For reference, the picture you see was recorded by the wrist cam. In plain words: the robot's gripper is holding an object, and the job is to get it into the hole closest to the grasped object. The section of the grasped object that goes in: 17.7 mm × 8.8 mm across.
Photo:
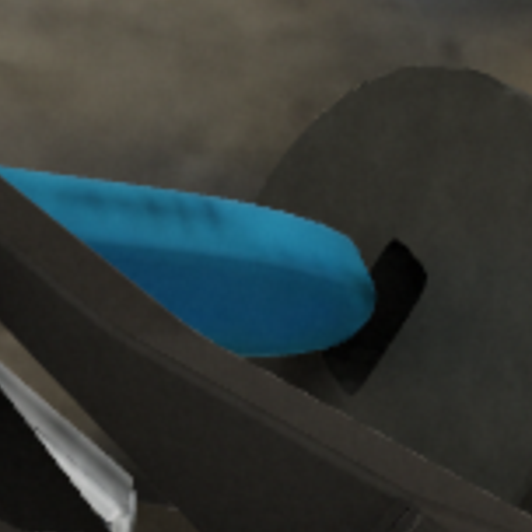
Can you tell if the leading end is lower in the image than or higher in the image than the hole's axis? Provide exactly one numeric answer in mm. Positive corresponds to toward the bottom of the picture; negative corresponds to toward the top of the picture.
-1.4

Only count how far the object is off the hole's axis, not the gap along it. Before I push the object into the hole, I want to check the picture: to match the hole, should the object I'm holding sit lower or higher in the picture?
lower

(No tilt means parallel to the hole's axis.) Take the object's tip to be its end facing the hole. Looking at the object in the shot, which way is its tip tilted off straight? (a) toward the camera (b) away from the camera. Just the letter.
b

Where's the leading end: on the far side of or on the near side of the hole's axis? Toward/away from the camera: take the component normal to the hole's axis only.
far side

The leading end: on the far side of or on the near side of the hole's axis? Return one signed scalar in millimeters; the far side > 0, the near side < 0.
1.7

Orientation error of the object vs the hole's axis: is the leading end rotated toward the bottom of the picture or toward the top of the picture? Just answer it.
up

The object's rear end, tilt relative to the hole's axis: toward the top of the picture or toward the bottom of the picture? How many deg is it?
down, 6 degrees

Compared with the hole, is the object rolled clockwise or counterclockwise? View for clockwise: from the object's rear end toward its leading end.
clockwise

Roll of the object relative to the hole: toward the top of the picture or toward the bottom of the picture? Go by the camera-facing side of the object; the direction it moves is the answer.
down
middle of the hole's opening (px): (373, 316)
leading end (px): (356, 299)
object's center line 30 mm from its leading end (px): (152, 269)
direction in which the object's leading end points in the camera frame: [0.78, 0.21, 0.60]
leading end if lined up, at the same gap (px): (362, 313)
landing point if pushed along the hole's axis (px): (367, 302)
